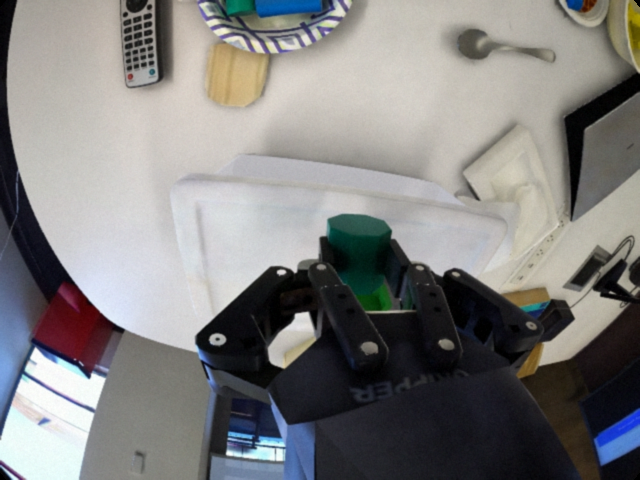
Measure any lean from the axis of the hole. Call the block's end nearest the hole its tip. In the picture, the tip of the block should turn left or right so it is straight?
right
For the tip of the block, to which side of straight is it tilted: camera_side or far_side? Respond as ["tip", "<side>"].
["tip", "camera_side"]
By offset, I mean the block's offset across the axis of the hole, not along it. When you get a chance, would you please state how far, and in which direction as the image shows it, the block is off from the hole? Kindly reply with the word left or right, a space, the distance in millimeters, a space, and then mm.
left 4 mm
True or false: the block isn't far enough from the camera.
False
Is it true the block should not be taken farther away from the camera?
Yes
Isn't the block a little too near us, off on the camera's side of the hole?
No
